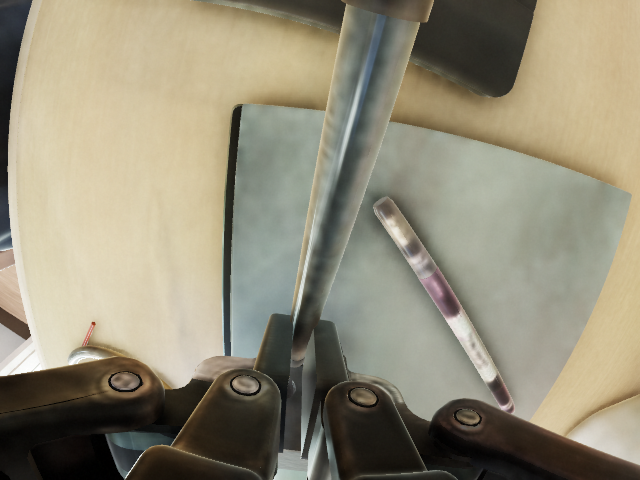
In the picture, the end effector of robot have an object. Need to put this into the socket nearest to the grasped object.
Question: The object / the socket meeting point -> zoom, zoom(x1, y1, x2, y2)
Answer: zoom(220, 240, 390, 410)
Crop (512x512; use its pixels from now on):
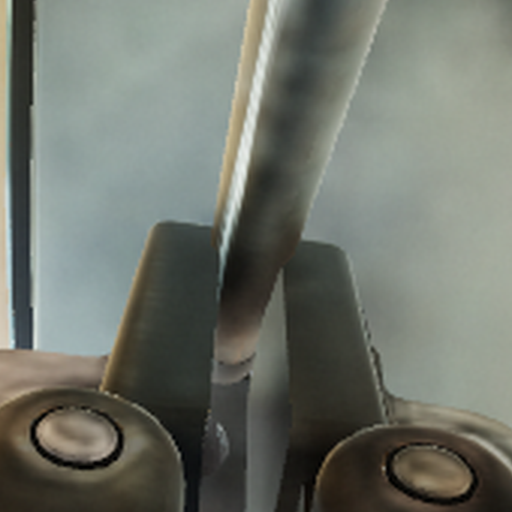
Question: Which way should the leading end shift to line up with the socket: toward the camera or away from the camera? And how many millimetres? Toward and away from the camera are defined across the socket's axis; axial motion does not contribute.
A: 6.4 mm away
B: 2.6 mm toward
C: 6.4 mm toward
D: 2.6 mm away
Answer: B
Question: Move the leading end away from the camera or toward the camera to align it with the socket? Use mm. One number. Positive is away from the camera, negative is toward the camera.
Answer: -2.6
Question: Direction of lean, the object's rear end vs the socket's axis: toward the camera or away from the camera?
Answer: Toward
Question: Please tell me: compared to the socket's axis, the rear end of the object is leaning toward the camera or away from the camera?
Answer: Toward
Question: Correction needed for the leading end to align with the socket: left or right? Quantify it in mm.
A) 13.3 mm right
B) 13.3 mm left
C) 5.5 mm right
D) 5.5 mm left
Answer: D
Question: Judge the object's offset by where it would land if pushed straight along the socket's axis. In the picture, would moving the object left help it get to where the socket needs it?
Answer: Yes
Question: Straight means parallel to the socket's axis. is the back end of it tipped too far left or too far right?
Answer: right
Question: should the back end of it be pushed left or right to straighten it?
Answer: left
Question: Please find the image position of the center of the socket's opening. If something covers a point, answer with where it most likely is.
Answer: (190, 445)
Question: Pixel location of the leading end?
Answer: (223, 356)
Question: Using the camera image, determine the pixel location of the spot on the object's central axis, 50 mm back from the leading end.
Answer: (268, 184)
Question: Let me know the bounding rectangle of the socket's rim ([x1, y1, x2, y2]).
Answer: [151, 413, 228, 479]
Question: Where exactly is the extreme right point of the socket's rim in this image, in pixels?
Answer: (228, 442)
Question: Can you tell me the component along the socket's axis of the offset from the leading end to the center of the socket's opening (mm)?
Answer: 18.7 mm
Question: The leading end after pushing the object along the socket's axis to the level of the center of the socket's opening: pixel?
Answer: (227, 427)
